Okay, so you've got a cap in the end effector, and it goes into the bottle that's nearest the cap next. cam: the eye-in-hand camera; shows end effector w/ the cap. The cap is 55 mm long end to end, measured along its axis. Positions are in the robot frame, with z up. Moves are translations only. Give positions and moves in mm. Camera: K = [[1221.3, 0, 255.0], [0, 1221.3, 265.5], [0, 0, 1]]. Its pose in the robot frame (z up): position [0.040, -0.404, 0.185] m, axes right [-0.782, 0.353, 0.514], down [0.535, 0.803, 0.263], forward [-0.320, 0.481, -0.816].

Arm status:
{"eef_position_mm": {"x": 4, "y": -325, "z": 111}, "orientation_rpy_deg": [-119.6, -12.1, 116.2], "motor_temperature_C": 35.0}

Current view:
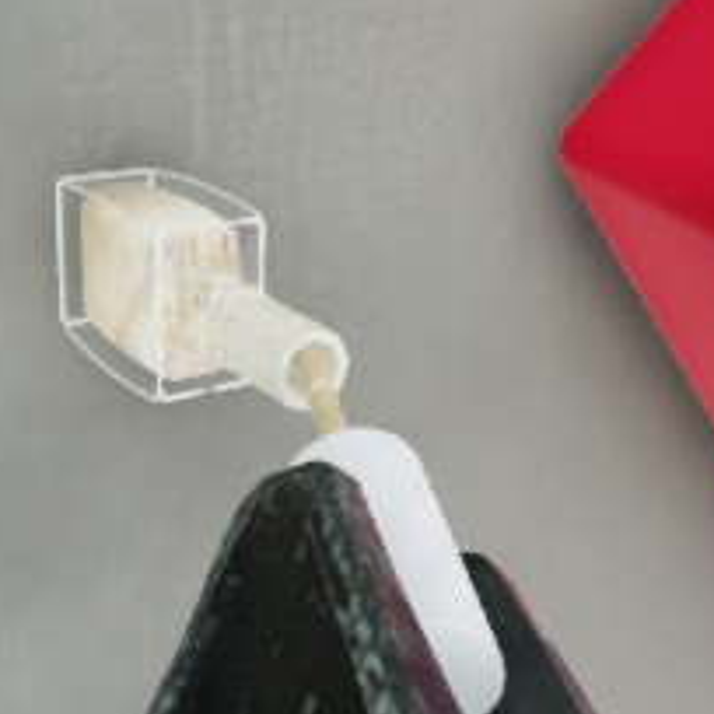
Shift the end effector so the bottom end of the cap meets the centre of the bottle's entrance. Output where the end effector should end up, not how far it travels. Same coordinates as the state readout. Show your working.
Now at {"x": 4, "y": -325, "z": 111}
Move by {"x": -1, "y": 6, "z": -4}
x: 4 - 1 = 3
y: -325 + 6 = -319
z: 111 - 4 = 107
=> {"x": 3, "y": -319, "z": 107}
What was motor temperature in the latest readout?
35.0 C
